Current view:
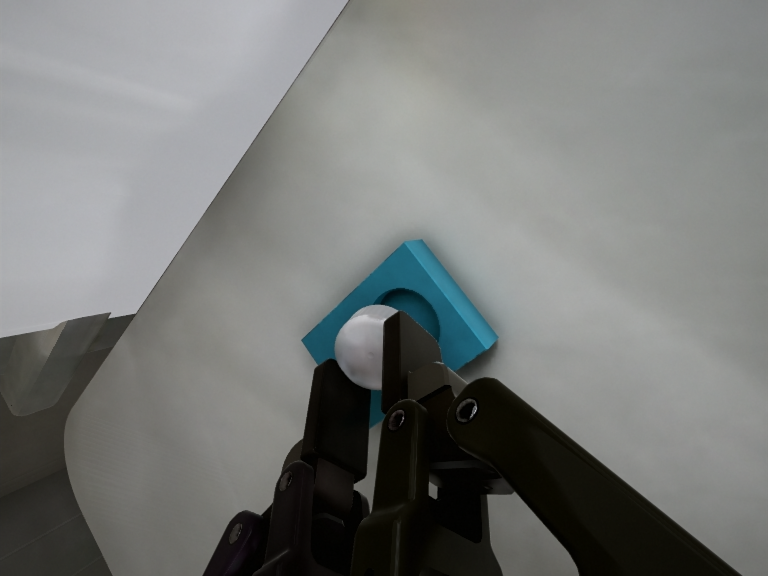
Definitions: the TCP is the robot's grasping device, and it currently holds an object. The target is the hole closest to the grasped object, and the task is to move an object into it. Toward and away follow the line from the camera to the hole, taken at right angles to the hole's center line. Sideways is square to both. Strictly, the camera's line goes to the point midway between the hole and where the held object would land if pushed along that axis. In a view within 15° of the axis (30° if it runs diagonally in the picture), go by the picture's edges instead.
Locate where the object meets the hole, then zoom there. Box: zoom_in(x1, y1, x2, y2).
zoom_in(310, 240, 490, 420)
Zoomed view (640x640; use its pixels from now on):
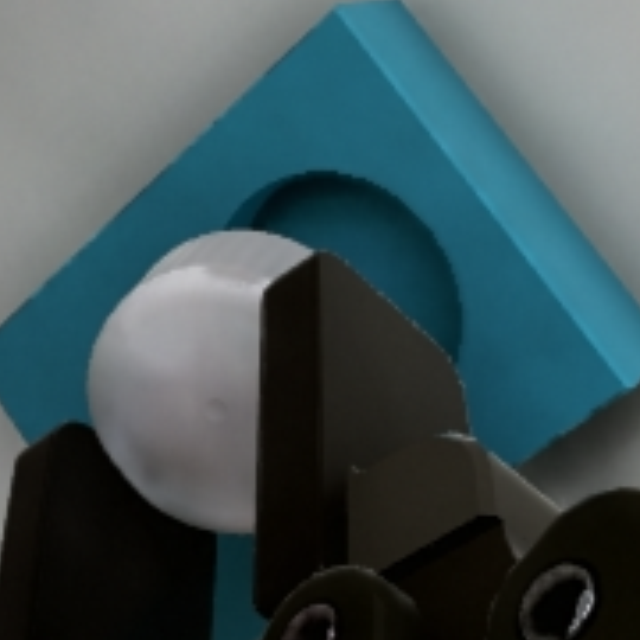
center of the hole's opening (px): (329, 310)
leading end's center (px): (253, 358)
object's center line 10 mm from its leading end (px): (223, 400)
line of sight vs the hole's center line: 29.6°
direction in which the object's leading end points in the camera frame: [0.28, -0.28, 0.92]
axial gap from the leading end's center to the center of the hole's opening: 23 mm
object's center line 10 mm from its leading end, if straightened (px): (203, 385)
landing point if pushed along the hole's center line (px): (347, 307)
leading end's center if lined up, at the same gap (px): (233, 360)

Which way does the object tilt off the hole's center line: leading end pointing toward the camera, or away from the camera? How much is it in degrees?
away, 6.5°

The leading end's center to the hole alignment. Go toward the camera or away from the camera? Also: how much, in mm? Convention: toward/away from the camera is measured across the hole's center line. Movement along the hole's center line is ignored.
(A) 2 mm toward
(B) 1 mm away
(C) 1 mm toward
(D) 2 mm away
D

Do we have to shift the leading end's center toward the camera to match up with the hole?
no

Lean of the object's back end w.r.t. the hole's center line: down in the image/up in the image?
down

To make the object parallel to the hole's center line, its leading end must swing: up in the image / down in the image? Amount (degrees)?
down, 12.3°
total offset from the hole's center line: 2 mm
